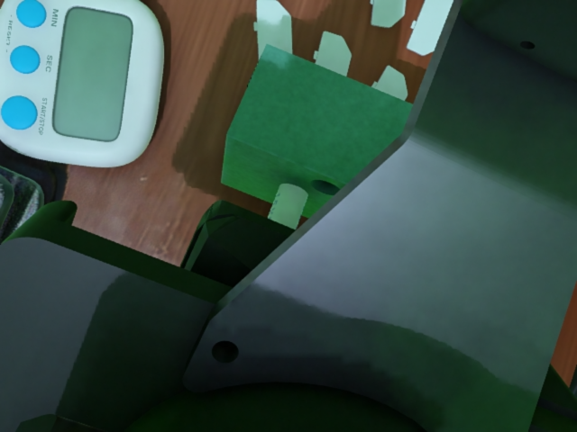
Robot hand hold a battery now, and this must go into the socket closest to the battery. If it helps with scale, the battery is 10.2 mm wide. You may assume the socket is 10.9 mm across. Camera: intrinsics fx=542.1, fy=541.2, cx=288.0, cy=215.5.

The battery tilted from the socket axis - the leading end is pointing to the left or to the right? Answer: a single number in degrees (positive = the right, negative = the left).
-0.7
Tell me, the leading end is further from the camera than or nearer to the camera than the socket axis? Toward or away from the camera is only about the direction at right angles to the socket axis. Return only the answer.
further
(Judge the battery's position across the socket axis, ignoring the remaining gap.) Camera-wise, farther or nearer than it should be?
Farther
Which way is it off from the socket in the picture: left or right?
Left
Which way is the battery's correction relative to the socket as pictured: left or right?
Right
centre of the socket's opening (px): (325, 187)
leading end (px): (294, 189)
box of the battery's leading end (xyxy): [280, 182, 308, 196]
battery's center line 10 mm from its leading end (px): (284, 215)
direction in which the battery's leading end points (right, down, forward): [0.33, -0.89, 0.31]
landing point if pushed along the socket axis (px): (296, 182)
